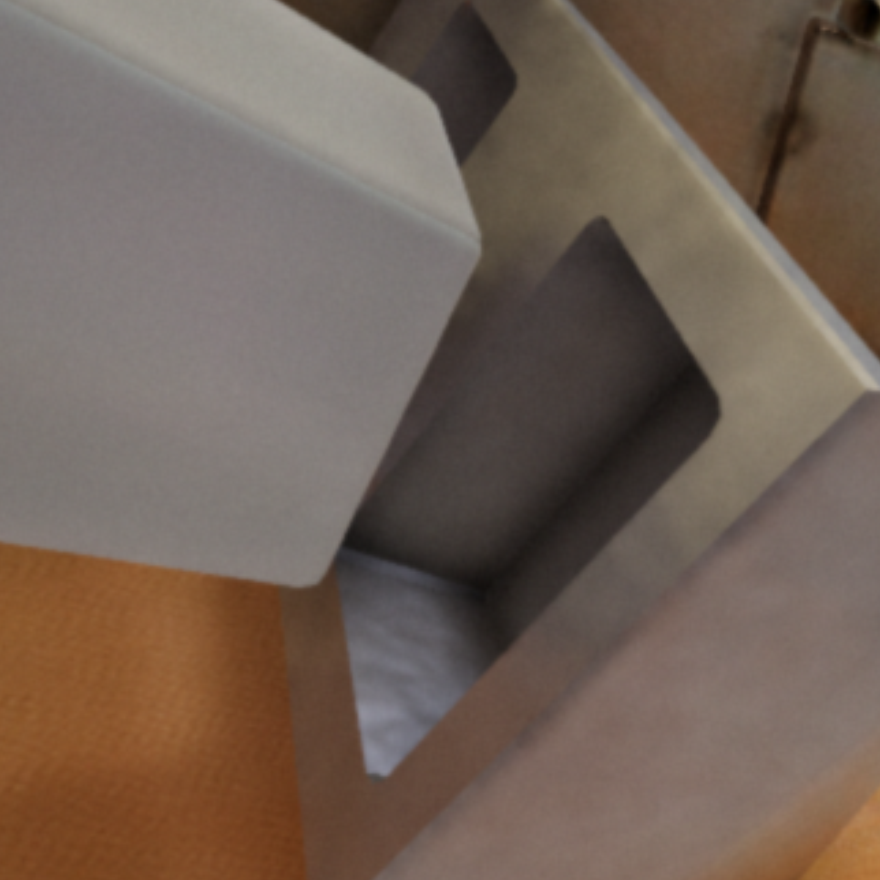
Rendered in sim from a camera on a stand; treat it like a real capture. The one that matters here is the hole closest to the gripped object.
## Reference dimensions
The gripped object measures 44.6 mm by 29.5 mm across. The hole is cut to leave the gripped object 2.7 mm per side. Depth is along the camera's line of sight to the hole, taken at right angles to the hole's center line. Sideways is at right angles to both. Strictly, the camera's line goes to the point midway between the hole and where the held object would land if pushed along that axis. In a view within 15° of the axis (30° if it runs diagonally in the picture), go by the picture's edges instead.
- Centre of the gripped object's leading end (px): (379, 356)
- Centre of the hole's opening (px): (487, 493)
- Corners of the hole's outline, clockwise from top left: (600, 207), (730, 414), (369, 794), (331, 544)
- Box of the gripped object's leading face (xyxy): [306, 99, 493, 595]
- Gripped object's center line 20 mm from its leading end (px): (119, 261)
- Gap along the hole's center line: 6.0 mm
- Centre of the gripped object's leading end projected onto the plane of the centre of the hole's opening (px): (435, 385)
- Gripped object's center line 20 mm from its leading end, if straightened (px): (133, 226)
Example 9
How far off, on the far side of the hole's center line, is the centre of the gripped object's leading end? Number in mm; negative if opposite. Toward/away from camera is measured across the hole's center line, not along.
20.2
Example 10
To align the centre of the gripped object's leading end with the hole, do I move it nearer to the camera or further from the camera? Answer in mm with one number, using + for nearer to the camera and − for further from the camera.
20.2
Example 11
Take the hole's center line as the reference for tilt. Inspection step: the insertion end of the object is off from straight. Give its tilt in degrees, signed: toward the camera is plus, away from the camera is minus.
6°
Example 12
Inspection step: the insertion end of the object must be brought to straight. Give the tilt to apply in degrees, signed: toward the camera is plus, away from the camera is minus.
-6°
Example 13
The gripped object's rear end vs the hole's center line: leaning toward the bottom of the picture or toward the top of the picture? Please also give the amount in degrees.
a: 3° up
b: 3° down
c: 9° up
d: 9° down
d
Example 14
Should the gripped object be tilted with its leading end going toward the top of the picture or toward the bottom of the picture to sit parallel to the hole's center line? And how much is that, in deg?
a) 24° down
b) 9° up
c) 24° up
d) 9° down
d
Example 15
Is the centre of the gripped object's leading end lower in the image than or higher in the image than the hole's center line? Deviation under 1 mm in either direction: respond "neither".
Higher
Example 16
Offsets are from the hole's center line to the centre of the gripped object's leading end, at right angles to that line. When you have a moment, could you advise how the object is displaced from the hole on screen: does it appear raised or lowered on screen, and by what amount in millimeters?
Raised, 7.7 mm
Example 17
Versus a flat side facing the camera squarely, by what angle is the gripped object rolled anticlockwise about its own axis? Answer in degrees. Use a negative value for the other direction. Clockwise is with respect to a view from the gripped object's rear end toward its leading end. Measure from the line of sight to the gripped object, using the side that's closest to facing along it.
-30
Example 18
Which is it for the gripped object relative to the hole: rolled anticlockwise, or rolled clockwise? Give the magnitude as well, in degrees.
Clockwise, 3°
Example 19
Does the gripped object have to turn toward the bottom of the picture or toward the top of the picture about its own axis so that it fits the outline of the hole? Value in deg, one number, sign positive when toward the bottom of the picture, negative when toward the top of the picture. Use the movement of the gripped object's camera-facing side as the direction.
-3
